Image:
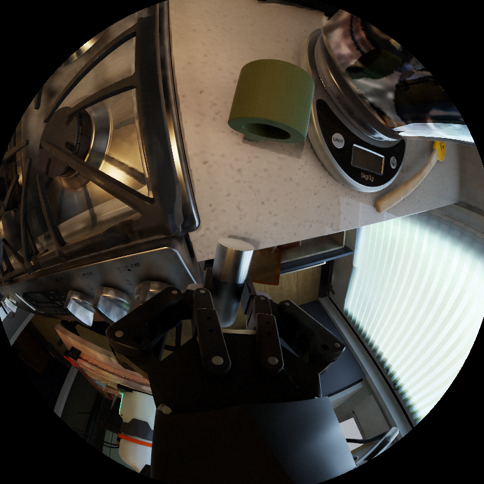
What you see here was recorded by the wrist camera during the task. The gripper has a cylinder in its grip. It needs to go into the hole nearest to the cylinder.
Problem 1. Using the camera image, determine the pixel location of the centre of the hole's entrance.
(266, 131)
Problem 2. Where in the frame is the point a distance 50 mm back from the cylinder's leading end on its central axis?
(225, 293)
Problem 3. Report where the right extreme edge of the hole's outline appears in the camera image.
(290, 137)
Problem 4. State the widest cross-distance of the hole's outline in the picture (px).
50 px
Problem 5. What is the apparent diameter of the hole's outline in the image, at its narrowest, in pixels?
12 px
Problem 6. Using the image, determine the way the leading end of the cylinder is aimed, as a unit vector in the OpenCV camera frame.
[0.22, -0.94, -0.26]
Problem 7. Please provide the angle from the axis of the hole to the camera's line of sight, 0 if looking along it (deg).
74°
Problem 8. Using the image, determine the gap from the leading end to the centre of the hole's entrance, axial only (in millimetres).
88.3 mm
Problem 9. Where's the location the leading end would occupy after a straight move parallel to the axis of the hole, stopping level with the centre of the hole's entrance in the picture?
(258, 135)
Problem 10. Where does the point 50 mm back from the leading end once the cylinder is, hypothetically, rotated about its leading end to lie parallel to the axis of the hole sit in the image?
(227, 291)
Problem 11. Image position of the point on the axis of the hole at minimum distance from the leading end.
(241, 252)
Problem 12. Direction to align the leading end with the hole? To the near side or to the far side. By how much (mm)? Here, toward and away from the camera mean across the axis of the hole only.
Hard to tell from this view: probably between 24.0 mm to the near side and 13.0 mm to the near side. A closer look or another angle would help.
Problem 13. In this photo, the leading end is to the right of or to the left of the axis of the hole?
left
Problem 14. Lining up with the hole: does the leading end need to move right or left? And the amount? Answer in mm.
right, 5.2 mm
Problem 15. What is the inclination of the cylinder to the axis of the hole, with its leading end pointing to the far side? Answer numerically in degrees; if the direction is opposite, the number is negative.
6
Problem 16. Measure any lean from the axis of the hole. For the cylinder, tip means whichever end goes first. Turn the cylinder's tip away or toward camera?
toward
